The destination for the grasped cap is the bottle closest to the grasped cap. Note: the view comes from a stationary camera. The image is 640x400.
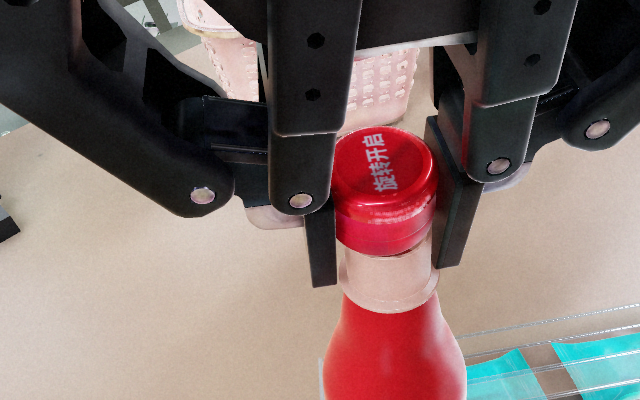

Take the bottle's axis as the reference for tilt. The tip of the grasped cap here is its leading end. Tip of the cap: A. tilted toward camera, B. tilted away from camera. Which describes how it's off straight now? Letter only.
B
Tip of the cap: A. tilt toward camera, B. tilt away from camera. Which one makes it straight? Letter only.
A
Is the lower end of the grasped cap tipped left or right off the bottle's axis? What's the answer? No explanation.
Left
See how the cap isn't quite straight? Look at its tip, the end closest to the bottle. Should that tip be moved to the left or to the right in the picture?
Right
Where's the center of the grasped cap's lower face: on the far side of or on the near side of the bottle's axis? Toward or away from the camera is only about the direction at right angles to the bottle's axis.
Far side
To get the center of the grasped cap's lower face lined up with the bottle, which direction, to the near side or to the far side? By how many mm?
1.8 mm to the near side
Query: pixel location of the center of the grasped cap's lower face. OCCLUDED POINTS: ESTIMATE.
(378, 211)
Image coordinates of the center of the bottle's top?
(386, 226)
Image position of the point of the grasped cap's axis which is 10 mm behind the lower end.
(378, 187)
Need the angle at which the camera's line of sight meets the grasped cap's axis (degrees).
37
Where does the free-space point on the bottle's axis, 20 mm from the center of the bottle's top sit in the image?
(384, 165)
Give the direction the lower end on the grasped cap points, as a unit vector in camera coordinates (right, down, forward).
[0.09, 0.62, 0.78]
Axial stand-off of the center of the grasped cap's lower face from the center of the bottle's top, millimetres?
3.7 mm
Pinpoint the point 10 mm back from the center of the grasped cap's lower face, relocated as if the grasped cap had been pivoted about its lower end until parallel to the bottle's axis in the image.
(377, 181)
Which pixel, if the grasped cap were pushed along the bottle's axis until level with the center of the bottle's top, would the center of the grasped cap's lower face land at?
(379, 221)
